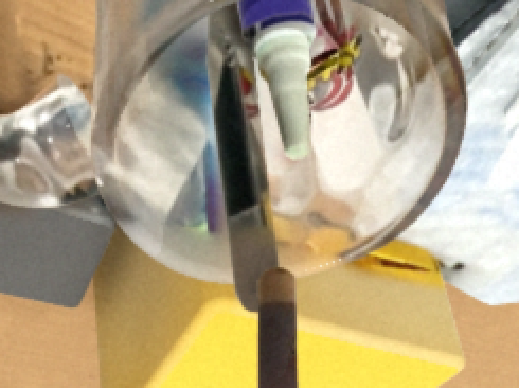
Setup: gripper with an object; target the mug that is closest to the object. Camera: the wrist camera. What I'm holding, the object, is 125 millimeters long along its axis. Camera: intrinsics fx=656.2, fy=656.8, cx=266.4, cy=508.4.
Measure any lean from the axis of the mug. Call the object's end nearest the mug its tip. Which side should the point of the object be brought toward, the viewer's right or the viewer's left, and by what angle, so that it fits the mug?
The viewer's left, 8°

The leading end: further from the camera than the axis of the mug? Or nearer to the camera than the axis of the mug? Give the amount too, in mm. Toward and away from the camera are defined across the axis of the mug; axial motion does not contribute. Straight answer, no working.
further, 14 mm
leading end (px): (277, 275)
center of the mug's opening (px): (282, 169)
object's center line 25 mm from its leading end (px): (277, 380)
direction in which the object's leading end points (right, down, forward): [0.00, -0.94, 0.33]
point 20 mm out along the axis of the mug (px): (298, 251)
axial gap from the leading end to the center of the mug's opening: 13 mm
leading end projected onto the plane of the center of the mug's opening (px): (268, 225)
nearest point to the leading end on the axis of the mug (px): (292, 223)
